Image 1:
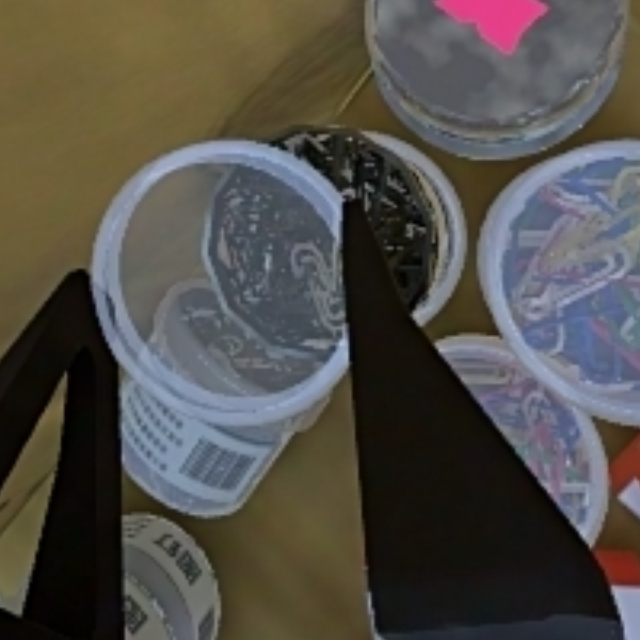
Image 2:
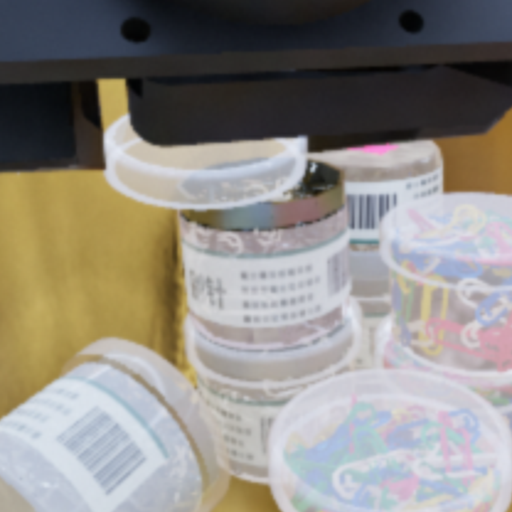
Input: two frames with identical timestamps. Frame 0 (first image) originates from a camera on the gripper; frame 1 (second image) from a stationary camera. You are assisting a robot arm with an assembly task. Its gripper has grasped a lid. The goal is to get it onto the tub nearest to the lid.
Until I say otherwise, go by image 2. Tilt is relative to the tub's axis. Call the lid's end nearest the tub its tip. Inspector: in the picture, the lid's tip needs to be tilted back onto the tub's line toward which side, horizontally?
Right
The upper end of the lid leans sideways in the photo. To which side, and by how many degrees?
Right, 3°
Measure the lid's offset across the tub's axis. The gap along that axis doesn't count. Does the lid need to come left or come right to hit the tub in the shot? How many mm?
Right, 15.1 mm
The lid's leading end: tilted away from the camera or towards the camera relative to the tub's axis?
away
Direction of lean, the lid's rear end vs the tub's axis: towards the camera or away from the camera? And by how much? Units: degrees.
10° towards
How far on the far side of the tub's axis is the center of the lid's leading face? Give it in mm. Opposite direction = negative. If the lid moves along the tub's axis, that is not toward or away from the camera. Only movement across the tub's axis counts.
-5.7
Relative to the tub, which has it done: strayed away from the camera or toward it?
toward
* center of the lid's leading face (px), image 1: (233, 276)
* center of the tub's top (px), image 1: (311, 240)
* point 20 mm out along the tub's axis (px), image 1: (286, 244)
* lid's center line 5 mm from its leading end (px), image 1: (226, 282)
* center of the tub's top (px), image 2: (261, 178)
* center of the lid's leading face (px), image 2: (207, 161)
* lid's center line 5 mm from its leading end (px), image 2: (206, 145)
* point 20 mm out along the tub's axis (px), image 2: (257, 111)
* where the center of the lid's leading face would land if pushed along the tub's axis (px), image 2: (209, 188)
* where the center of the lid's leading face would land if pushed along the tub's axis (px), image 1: (244, 273)
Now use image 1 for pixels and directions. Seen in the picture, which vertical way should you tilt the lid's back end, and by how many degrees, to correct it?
Up, 10°
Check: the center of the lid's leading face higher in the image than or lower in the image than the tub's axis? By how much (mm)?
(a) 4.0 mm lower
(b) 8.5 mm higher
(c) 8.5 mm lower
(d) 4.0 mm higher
a
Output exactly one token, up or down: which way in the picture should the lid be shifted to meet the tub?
up
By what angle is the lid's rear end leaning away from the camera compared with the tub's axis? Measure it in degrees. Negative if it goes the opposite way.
-2
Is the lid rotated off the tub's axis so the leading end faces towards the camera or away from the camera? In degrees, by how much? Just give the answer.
2° away
